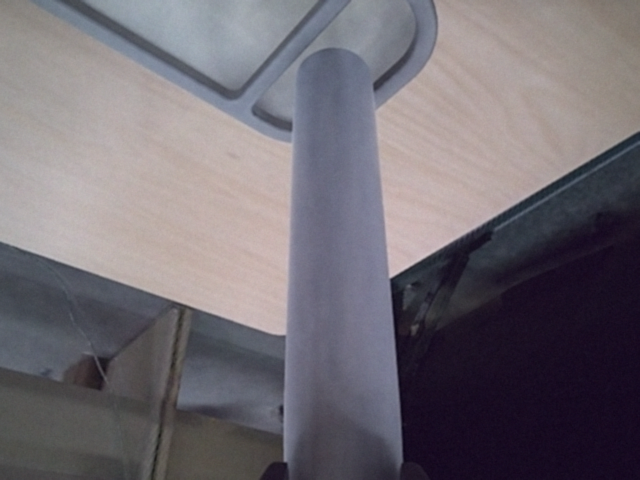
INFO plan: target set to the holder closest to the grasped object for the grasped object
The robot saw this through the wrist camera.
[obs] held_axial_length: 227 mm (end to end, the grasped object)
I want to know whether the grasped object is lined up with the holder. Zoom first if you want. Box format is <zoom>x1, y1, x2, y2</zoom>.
<zoom>190, 0, 530, 340</zoom>
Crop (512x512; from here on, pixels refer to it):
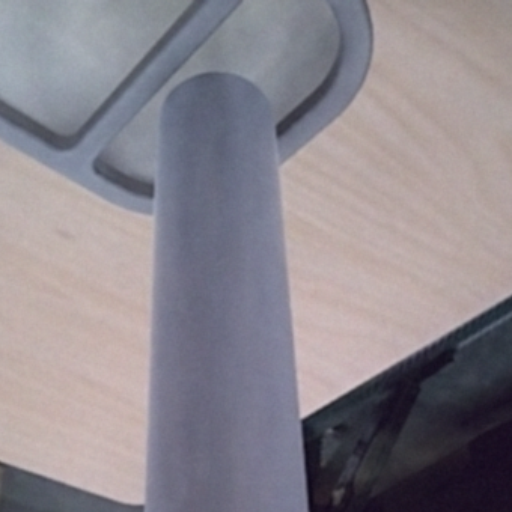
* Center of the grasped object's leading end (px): (215, 117)
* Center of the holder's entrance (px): (223, 112)
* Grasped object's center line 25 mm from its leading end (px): (217, 198)
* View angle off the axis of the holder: 38°
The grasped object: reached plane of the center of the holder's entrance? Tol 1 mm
No
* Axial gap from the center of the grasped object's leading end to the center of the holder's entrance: 4 mm
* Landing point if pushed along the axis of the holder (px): (215, 105)
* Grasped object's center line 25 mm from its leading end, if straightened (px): (215, 200)
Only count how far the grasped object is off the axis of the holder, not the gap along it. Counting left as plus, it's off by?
2 mm
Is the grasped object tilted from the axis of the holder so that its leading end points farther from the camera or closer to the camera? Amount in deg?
1° farther
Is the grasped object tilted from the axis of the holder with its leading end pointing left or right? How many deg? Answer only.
1° left
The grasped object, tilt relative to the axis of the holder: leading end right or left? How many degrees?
1° left
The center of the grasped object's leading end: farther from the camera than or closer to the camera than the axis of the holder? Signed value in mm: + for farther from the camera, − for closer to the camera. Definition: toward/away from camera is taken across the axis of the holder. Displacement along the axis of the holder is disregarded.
-2
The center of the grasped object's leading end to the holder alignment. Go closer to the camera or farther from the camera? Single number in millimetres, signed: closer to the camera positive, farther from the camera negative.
-2
